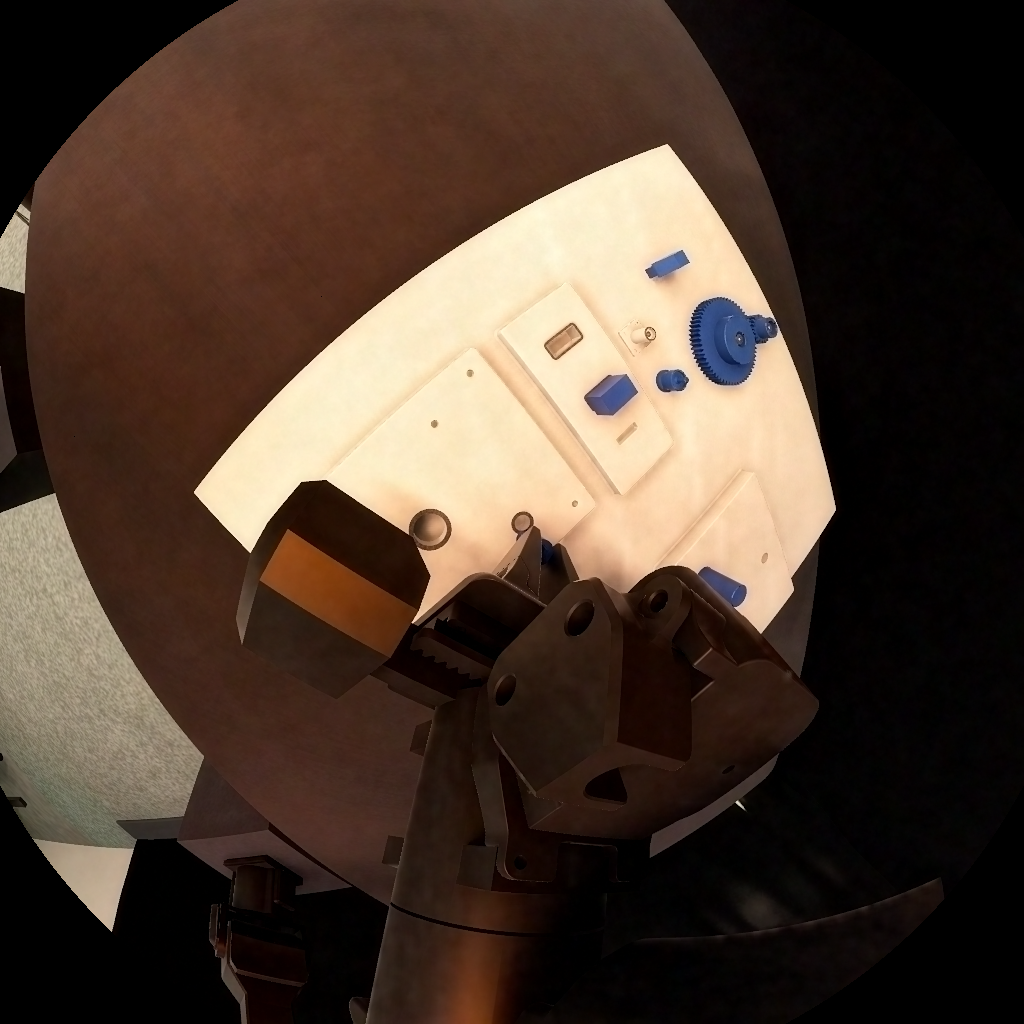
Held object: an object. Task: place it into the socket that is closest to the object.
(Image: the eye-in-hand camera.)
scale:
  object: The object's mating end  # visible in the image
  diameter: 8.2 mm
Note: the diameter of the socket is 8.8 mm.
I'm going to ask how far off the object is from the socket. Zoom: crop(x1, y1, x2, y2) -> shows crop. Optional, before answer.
crop(470, 490, 570, 590)
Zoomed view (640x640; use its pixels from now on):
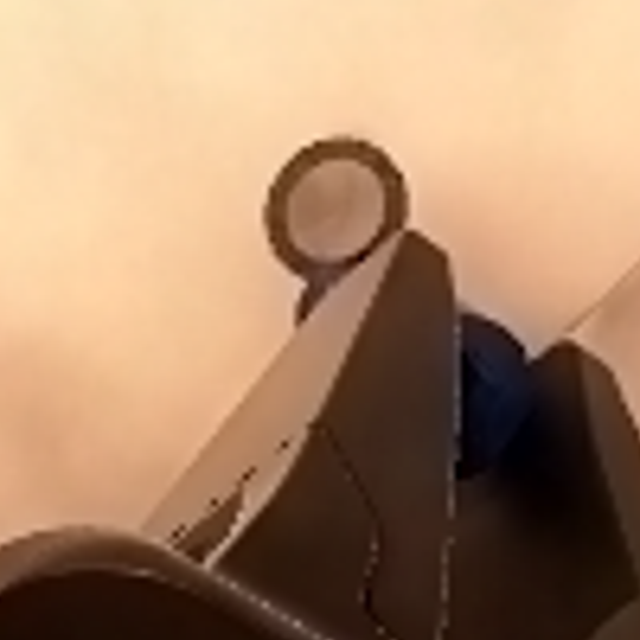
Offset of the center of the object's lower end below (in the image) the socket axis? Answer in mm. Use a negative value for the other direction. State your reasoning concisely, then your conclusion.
Leading end at (341, 310), socket at (337, 211)
Gap along the axis ≈ 4.0 mm
Pushed straight in, it lands at (325, 296)
Its miss has a component of 84.6 px toward the bottom of the picture
Scale that way ≈ 11.47 px/mm
Offset = 84.6 / 11.47 = 7.4 mm
So: 7.4
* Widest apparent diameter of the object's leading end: 100 px
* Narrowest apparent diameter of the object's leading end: 91 px
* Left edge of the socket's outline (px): (286, 215)
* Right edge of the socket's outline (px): (387, 206)
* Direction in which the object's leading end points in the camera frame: [-0.26, -0.18, 0.95]
